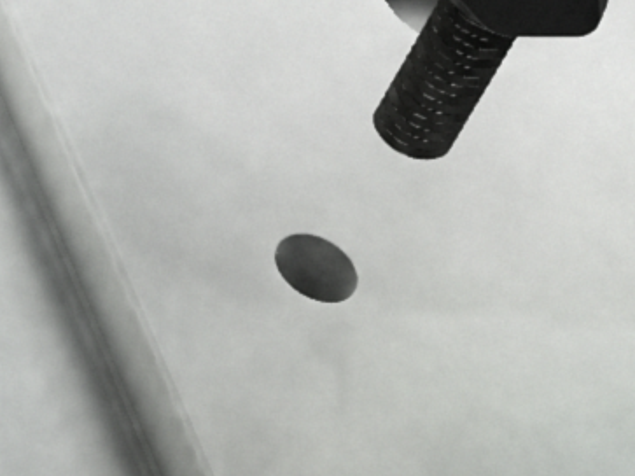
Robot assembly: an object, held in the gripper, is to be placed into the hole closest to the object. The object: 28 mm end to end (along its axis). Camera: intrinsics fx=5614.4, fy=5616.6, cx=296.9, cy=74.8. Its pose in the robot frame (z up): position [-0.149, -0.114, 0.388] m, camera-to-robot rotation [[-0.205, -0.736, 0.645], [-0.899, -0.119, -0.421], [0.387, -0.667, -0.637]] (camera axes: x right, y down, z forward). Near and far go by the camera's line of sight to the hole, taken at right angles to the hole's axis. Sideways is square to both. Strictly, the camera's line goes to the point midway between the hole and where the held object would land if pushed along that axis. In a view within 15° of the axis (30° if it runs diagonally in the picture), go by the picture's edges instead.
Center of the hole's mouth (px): (316, 267)
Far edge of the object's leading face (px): (425, 108)
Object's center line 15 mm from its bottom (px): (473, 25)
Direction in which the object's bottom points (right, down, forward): [-0.38, 0.67, 0.64]
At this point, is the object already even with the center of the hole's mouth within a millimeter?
No
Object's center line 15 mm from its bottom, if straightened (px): (475, 26)
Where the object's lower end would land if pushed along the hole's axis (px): (285, 339)
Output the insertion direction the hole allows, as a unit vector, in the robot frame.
[0.00, 0.00, -1.00]
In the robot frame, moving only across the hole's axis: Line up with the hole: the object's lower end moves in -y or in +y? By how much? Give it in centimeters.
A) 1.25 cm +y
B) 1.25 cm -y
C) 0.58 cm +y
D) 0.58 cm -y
D
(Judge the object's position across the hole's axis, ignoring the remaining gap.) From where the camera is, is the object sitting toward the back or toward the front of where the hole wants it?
front
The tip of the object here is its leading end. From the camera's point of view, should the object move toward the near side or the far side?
Toward the far side.
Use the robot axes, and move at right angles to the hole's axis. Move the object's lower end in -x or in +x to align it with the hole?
+x
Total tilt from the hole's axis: 1°
